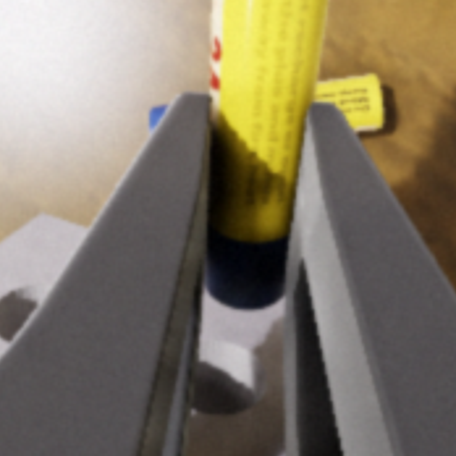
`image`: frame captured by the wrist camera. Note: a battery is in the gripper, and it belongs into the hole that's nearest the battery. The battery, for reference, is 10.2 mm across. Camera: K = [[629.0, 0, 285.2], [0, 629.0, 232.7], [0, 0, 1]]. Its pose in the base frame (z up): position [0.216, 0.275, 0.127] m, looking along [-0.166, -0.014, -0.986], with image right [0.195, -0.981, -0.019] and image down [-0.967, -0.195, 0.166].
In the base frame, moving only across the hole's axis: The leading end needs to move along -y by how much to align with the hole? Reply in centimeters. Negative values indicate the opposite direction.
-0.16
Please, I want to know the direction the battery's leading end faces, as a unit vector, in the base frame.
[-0.89, -0.06, -0.45]
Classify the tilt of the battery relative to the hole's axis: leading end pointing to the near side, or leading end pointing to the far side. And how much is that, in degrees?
5 deg to the far side
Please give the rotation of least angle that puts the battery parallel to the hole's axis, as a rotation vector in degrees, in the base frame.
[1, 5, -3]
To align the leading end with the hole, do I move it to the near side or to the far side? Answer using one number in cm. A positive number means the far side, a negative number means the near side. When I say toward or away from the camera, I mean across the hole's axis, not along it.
-0.04
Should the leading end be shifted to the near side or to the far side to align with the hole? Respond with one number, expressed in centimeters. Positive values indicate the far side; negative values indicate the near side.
-0.04
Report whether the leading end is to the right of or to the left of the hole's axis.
right
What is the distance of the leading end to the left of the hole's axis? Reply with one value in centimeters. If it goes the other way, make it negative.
-0.17
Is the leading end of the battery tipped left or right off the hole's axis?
right
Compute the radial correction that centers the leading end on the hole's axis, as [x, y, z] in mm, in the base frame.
[-0.2, 1.6, 0.5]
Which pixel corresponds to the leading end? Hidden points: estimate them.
(245, 288)
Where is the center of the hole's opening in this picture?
(217, 375)
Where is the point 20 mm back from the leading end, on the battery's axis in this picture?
(258, 141)
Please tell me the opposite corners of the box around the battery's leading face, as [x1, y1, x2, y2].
[202, 261, 287, 318]
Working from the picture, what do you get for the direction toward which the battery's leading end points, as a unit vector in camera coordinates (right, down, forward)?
[-0.10, 0.80, 0.59]
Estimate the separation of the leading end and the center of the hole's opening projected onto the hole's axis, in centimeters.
1.44
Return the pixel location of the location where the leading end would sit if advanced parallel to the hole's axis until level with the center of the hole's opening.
(230, 375)
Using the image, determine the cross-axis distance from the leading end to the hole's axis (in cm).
0.17
